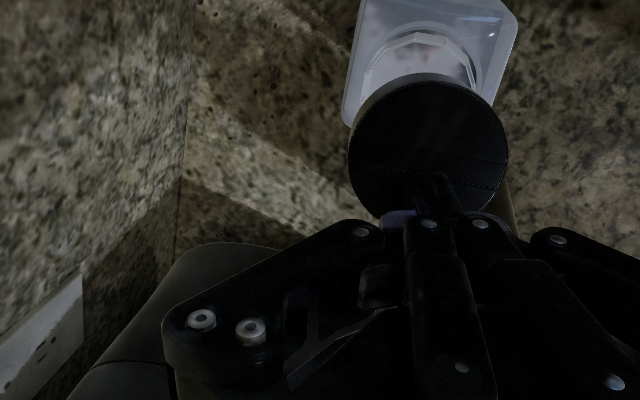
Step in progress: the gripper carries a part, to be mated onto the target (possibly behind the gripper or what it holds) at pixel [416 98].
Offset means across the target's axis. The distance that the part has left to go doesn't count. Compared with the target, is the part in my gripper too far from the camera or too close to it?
It's too far from the camera.

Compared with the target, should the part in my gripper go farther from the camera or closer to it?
It should go closer to the camera.

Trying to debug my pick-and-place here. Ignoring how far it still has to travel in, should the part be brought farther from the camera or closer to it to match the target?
Closer

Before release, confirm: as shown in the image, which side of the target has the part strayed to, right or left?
Right

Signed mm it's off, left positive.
-5.3 mm

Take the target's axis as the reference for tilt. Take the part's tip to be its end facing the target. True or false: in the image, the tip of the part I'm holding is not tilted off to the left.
False

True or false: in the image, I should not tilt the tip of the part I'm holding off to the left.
True

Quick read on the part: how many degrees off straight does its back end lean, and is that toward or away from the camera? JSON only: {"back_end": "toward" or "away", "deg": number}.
{"back_end": "toward", "deg": 5}

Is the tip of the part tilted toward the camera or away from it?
away
